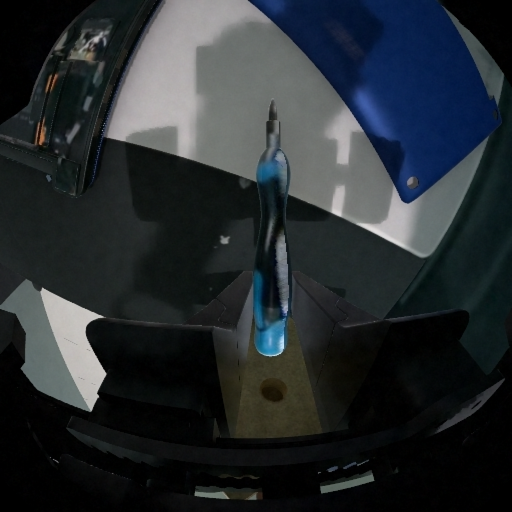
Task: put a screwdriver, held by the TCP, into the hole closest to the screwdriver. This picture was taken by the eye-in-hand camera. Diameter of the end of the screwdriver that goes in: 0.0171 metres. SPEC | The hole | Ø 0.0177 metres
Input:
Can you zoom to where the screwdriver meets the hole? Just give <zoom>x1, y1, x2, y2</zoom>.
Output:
<zoom>190, 220, 400, 430</zoom>
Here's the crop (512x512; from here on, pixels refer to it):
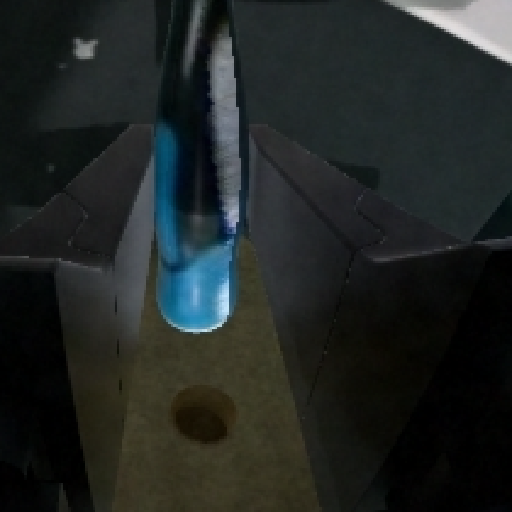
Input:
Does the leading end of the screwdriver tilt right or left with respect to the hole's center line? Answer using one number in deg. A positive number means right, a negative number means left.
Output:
+10
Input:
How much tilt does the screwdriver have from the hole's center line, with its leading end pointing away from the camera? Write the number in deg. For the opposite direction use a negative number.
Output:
-11
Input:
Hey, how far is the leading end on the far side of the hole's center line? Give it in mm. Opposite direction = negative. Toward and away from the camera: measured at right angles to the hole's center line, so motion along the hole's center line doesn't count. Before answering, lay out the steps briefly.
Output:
Leading end at (196, 315), hole at (203, 413)
Gap along the axis ≈ 34.3 mm
Pushed straight in, it lands at (175, 391)
Its miss has a component of 12.9 px farther from the camera
Scale that way ≈ 3.22 px/mm
Offset = 12.9 / 3.22 = 4.0 mm
Answer: +4.0
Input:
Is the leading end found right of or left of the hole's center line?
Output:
left
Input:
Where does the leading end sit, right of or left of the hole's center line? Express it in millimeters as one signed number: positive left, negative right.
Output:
+8.7
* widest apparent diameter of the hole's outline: 69 px
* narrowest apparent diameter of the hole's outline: 58 px
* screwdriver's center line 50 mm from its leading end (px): (203, 96)
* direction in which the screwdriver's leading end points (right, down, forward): [0.00, 0.96, 0.28]
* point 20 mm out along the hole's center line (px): (218, 374)
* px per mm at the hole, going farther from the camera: 3.3
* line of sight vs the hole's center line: 29 degrees
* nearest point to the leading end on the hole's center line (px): (230, 340)
